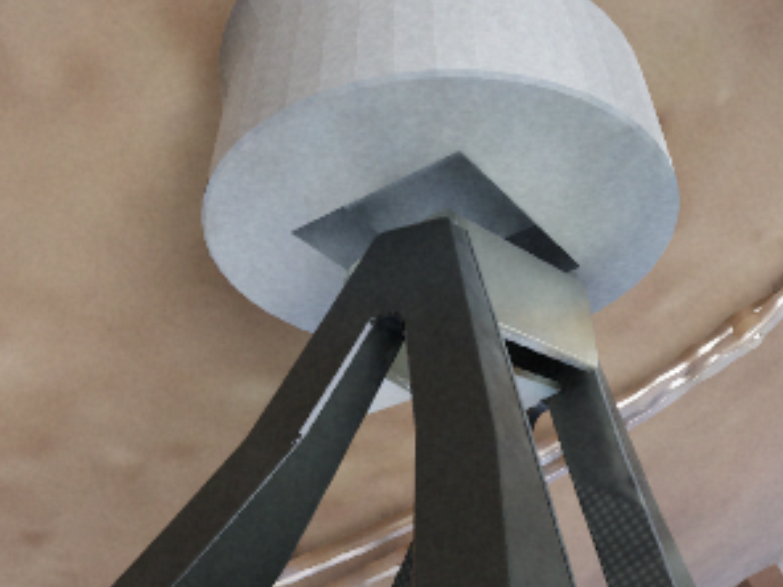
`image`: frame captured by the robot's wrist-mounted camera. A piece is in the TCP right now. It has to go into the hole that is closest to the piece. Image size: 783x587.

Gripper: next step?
Roll the piece 11° clockwise, as seen from its rear end. Shift the piece 0.004 m left and 0.005 m closer to the camera. Then slide it straight in.
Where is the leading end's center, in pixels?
[466, 271]
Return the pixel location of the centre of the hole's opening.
[442, 251]
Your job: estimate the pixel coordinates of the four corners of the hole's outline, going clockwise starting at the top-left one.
[289, 232], [459, 150], [581, 266], [429, 322]
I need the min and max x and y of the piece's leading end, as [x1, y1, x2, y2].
[345, 201, 581, 324]
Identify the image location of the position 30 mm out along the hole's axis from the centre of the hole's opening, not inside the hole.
[448, 429]
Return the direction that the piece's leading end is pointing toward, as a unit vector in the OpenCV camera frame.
[0.02, -0.76, 0.65]
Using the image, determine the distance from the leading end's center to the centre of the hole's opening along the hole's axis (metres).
0.001
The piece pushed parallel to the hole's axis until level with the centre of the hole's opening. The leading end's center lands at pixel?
[466, 268]
